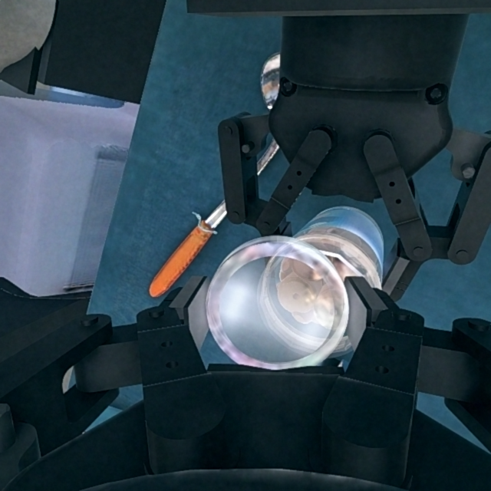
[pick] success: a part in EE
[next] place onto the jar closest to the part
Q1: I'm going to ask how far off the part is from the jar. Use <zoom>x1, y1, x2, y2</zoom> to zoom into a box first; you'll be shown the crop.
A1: <zoom>150, 200, 410, 460</zoom>
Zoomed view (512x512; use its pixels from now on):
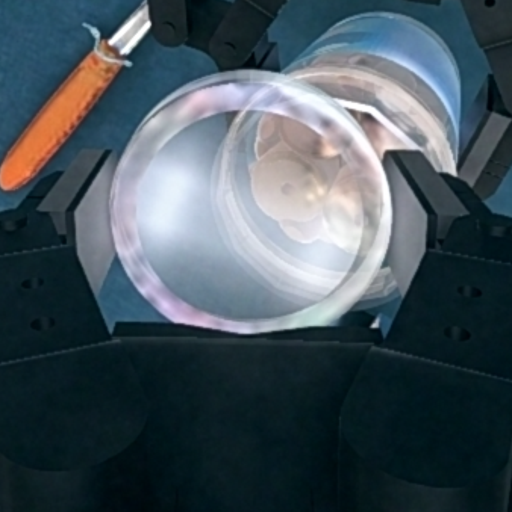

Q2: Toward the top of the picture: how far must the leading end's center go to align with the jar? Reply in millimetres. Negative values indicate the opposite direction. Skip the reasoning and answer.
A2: -3.4

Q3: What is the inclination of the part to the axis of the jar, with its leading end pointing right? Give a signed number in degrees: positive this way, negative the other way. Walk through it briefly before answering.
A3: Leading end at (248, 199)
10 mm back along its center line: (247, 217)
If it were straight, that would be at (234, 217)
The difference has a component of 12.7 px right
At about 4.92 px/mm, that's 12.7 / 4.92 = 2.6 mm
Its back end leans asin(2.6 / 10) = 15° that way, so its leading end points left
So: -15

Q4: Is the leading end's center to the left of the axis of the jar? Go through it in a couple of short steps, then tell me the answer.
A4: Leading end at (248, 199), jar at (318, 203)
Gap along the axis ≈ 11.1 mm
Pushed straight on, it lands at (261, 181)
Its miss has a component of 57.7 px left
Scale that way ≈ 4.47 px/mm
Offset = 57.7 / 4.47 = 12.9 mm
So: Yes
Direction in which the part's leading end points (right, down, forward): [0.10, -0.20, 0.97]
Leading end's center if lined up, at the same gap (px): (308, 223)
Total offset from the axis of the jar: 13.3 mm
